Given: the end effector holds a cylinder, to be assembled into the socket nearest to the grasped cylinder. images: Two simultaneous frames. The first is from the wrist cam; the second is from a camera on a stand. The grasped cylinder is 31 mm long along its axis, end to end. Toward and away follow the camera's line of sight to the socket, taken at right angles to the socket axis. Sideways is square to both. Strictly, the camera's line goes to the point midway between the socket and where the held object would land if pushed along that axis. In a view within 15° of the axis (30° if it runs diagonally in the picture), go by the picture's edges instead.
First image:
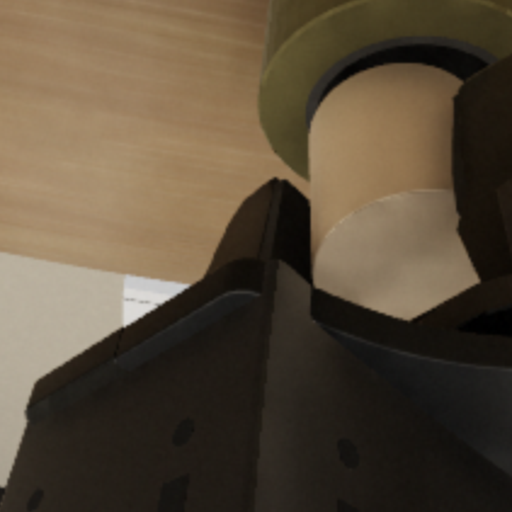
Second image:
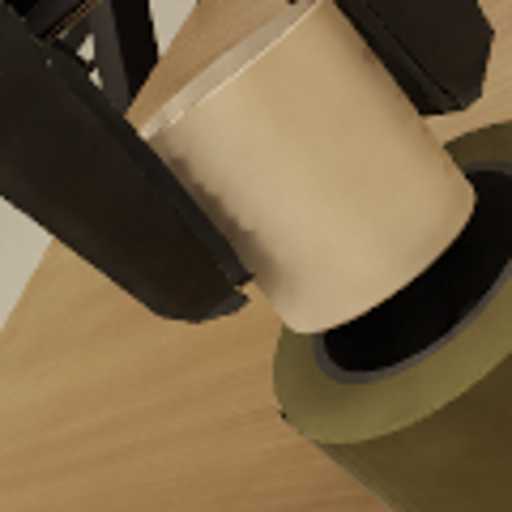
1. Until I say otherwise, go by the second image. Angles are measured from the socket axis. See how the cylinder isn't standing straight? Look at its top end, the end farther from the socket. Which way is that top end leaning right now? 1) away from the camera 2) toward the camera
1

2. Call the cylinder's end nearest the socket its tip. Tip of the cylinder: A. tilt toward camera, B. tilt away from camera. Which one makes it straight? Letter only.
B

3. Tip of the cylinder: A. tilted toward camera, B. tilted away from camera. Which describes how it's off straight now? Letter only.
A

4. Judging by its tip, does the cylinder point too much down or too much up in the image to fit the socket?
down

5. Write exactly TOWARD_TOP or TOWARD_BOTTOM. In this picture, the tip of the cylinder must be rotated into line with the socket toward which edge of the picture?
TOWARD_TOP

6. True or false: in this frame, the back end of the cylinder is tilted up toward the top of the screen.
True

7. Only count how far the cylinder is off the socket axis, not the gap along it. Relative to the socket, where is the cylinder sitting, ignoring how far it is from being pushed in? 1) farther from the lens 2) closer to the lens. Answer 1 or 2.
1

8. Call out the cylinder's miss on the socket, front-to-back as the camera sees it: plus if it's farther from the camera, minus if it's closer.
+1 mm

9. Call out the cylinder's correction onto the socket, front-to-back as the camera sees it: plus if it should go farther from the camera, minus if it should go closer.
-1 mm

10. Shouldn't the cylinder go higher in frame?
Yes

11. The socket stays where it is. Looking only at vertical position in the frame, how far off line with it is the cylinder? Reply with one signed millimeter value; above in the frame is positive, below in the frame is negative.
-3 mm
